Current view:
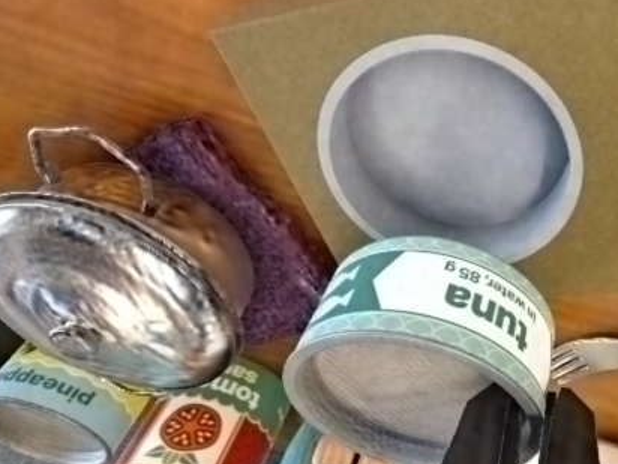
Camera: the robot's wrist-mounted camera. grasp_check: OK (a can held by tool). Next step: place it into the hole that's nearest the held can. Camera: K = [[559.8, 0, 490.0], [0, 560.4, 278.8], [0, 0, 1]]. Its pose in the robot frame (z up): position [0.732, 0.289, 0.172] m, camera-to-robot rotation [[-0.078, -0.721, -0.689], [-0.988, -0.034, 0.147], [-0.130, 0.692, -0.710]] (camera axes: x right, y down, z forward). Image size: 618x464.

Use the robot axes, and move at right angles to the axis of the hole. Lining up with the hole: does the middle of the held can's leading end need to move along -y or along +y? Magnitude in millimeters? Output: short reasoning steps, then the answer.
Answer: Move right ≈ -9.7 mm, along [-0.34, -0.94, 0.00]
Move farther from the camera ≈ -29.2 mm, along [-0.94, 0.34, 0.00]
y: -9.7 × -0.94 + -29.2 × 0.34 = -0.8 mm
So: -y, 0.8 mm
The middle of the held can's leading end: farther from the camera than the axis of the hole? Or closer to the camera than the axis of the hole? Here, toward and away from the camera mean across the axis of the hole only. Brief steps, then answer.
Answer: Leading end at [442, 318], hole at [448, 171]
Gap along the axis ≈ 27.8 mm
Pushed straight in, it lands at [458, 254]
Its miss has a component of 75.7 px farther from the camera
Scale that way ≈ 2.59 px/mm
Offset = 75.7 / 2.59 = 29.2 mm
So: farther
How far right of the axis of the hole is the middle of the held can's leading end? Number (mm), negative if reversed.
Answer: +9.7
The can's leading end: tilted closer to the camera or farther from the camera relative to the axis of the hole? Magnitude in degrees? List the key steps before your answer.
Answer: If it were straight, the can would be seen about 50° from end-on
It's seen about 53° from end-on
Its tail end leans 53 - 50 = 3° farther from the camera, so its leading end points closer to the camera
So: closer, 3°
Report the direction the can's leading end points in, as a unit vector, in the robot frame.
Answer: [0.04, -0.05, -1.00]
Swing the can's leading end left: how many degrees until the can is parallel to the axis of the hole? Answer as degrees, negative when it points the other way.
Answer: +2
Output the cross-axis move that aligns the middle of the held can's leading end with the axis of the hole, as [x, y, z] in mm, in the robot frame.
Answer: [30.8, -0.7, 0.0]
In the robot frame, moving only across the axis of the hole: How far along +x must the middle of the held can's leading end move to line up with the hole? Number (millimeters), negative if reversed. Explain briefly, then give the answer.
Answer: Move right ≈ -9.7 mm, along [-0.34, -0.94, 0.00]
Move farther from the camera ≈ -29.2 mm, along [-0.94, 0.34, 0.00]
x: -9.7 × -0.34 + -29.2 × -0.94 = 30.7 mm
So: +30.7
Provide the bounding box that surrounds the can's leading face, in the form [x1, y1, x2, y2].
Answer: [333, 234, 554, 382]
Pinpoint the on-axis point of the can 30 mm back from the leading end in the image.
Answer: [413, 411]
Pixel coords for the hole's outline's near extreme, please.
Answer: [478, 55]
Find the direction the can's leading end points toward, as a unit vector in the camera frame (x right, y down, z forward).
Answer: [0.18, -0.72, 0.67]
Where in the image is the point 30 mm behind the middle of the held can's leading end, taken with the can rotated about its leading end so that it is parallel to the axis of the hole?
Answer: [418, 409]
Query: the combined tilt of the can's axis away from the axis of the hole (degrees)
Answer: 4°
